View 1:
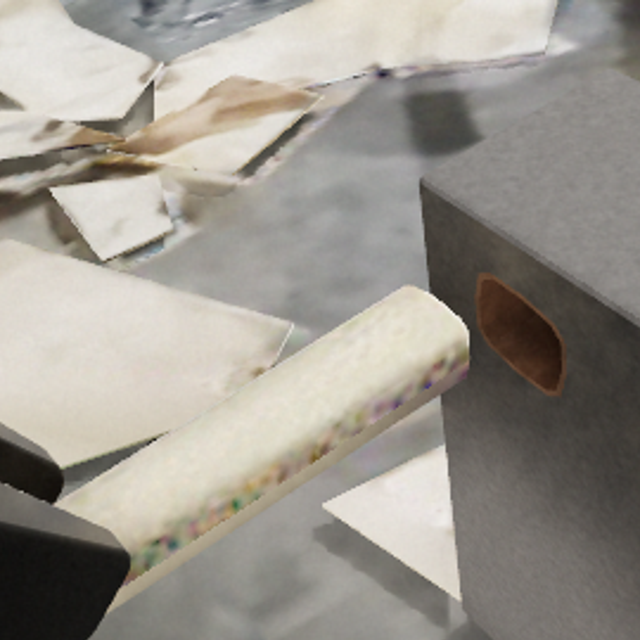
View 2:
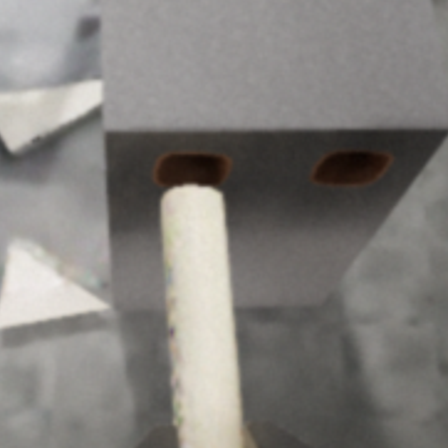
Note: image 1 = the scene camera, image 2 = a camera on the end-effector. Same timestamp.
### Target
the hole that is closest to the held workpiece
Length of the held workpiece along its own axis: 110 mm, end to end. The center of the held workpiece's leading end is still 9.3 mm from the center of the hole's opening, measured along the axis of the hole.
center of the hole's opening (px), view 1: (519, 335)
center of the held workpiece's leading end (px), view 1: (444, 325)
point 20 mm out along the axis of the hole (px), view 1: (381, 422)
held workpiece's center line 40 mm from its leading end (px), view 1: (139, 520)
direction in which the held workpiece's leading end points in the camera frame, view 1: [0.81, -0.53, 0.25]
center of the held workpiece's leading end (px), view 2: (190, 195)
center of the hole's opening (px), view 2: (192, 171)
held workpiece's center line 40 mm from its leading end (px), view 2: (206, 407)
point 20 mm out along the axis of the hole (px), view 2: (198, 263)
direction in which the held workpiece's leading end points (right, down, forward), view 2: [-0.05, -0.96, 0.27]
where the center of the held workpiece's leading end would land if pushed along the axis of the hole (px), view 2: (187, 151)
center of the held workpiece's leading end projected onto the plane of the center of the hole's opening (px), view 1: (509, 284)

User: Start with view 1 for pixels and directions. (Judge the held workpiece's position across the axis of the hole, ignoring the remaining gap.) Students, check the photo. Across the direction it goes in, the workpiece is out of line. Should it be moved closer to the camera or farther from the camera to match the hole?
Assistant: Farther

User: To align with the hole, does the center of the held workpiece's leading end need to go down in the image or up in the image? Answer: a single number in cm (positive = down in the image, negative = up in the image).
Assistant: 0.54

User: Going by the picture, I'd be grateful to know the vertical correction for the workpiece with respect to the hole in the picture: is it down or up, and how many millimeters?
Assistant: Down, 5.4 mm

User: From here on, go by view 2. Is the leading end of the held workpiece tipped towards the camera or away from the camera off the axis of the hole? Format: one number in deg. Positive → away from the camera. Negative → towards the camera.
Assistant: 0
